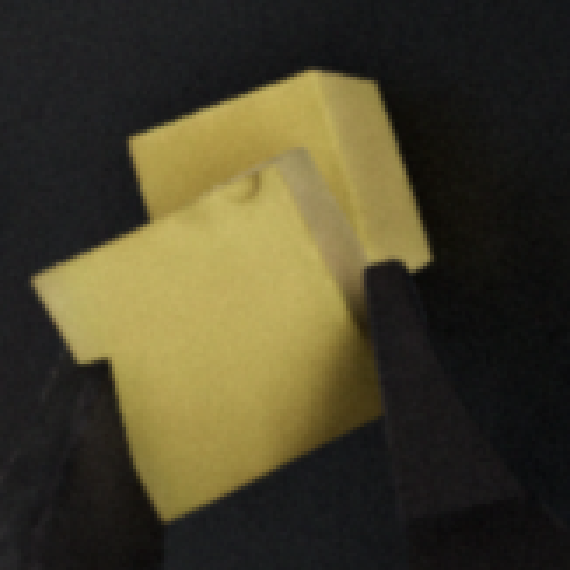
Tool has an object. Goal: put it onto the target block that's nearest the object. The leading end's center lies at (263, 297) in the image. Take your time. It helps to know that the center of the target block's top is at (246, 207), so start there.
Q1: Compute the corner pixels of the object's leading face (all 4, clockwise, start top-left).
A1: (111, 249), (306, 141), (417, 346), (221, 446)
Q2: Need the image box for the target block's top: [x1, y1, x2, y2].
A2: [124, 68, 376, 339]
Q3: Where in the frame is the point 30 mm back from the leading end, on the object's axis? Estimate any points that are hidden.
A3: (222, 340)
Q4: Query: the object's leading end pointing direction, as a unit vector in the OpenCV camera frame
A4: [0.11, -0.12, 0.99]
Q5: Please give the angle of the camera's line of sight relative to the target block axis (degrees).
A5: 23.7 degrees
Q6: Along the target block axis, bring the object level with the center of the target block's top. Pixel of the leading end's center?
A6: (283, 292)
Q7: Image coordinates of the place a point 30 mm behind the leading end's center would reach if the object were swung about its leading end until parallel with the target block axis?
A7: (170, 322)
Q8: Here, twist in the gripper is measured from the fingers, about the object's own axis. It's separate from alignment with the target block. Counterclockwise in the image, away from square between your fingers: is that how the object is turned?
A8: Yes
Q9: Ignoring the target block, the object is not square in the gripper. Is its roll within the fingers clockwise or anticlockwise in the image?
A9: Anticlockwise
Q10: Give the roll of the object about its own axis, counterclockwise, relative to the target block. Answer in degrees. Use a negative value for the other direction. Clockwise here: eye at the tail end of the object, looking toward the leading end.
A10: 10.7
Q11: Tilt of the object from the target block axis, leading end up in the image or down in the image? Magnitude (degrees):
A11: up, 6.1 degrees
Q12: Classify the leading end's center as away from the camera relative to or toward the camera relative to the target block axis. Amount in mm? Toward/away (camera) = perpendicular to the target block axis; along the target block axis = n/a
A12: toward, 3.7 mm
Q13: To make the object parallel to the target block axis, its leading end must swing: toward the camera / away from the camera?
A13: toward
